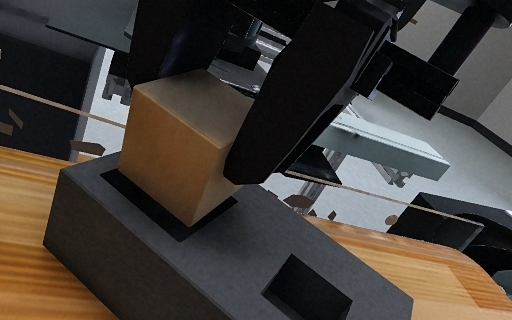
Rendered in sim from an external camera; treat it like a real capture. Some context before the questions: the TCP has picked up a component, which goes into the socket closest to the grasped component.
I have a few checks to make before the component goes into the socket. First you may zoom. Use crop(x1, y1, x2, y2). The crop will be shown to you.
crop(20, 30, 310, 320)
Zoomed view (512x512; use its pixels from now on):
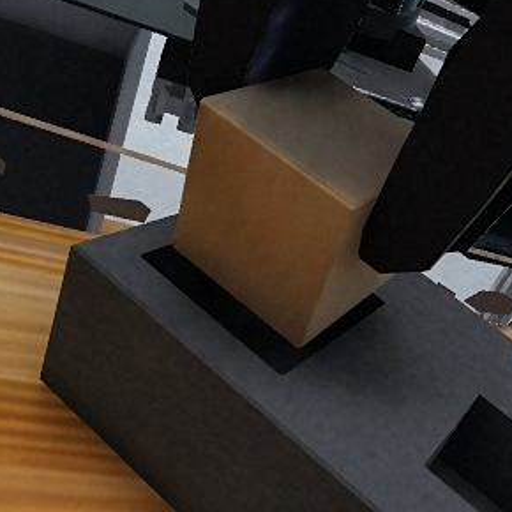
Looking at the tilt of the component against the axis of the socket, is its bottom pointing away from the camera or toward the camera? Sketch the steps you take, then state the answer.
Bottom at [290, 262]
20 mm back along its center line: [319, 175]
If it were straight, that would be at [329, 172]
The difference has a component of 6.0 px toward the camera
At about 2.62 px/mm, that's 6.0 / 2.62 = 2.3 mm
Its top leans asin(2.3 / 20) = 7° that way, so its bottom points away from the camera
So: Away
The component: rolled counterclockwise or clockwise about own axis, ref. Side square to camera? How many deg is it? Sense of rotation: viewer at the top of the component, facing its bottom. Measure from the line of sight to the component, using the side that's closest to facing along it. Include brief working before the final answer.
Across its bottom, its midline runs from [232, 217] to [351, 309]
Square to the camera, that would run from [211, 237] to [366, 286]
So it's rolled about 29° clockwise
So: Clockwise, 29 degrees
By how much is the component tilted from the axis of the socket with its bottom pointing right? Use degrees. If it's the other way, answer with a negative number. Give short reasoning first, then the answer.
Bottom at [290, 262]
20 mm back along its center line: [319, 175]
If it were straight, that would be at [329, 172]
The difference has a component of 8.0 px left
At about 6.05 px/mm, that's 8.0 / 6.05 = 1.3 mm
Its top leans asin(1.3 / 20) = 4° that way, so its bottom points right
So: 4
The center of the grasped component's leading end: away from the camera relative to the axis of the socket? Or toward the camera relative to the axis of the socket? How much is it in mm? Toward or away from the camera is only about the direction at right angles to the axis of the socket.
Away, 2.7 mm
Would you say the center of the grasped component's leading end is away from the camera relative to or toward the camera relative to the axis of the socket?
Away
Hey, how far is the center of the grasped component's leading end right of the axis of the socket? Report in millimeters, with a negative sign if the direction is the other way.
1.5
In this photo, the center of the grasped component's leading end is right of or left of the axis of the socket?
Right
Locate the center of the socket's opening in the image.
[272, 281]
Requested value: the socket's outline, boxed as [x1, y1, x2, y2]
[138, 210, 386, 376]
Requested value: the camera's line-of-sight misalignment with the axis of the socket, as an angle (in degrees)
54 degrees
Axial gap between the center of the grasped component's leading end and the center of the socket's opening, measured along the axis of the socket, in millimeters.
3.4 mm
